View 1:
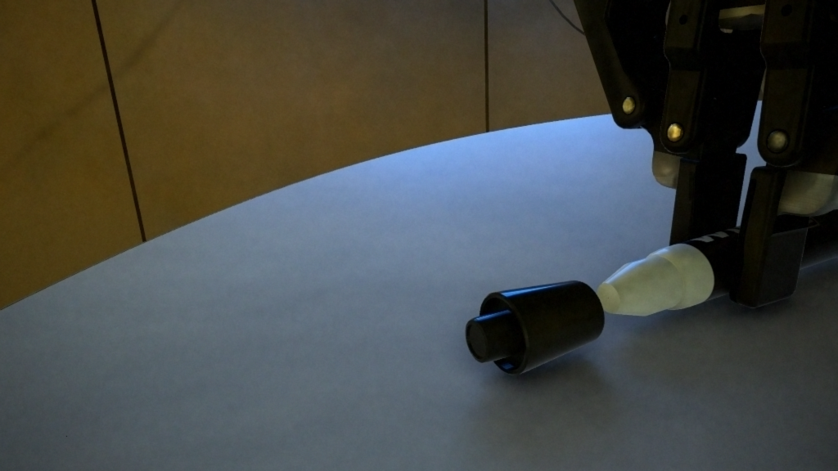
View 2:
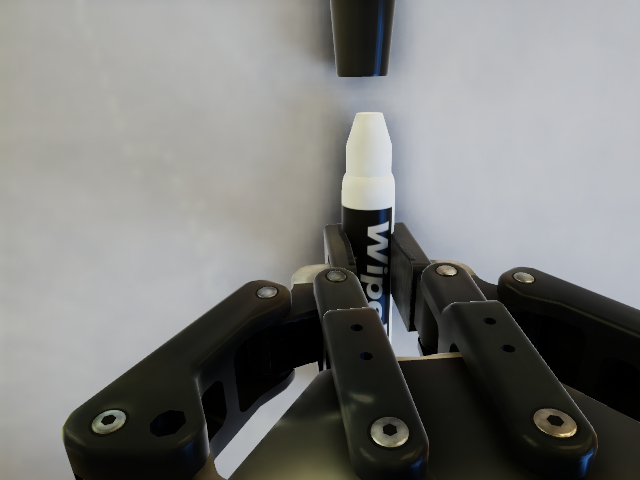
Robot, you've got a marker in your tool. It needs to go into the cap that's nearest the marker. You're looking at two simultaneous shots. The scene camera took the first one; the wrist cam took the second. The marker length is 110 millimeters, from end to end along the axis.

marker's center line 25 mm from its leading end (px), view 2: (368, 192)
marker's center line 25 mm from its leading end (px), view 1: (676, 276)
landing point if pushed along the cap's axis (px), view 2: (369, 74)
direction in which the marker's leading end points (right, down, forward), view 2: [-0.02, -0.95, -0.32]
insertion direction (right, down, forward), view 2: [-0.02, -0.94, -0.35]
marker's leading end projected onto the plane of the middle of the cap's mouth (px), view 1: (574, 307)
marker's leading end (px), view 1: (608, 298)
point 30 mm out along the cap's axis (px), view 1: (667, 286)
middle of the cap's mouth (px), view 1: (581, 310)
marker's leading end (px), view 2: (369, 113)
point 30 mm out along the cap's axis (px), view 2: (361, 173)

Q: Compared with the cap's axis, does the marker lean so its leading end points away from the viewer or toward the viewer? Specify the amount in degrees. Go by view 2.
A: 2 deg away

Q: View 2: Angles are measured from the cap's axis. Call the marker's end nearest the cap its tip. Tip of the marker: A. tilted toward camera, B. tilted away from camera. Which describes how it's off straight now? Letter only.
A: B
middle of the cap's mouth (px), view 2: (362, 74)

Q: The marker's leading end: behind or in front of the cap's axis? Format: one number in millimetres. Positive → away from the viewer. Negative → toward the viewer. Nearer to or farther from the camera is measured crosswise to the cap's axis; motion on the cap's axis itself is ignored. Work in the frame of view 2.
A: 0
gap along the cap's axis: 11 mm

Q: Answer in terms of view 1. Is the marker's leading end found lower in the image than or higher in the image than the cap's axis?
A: higher

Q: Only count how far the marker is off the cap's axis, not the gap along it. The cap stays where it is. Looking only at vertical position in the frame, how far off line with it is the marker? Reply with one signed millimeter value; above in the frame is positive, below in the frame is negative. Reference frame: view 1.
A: +1 mm

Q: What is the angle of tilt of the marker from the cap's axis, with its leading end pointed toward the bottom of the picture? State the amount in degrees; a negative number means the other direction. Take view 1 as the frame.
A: 1
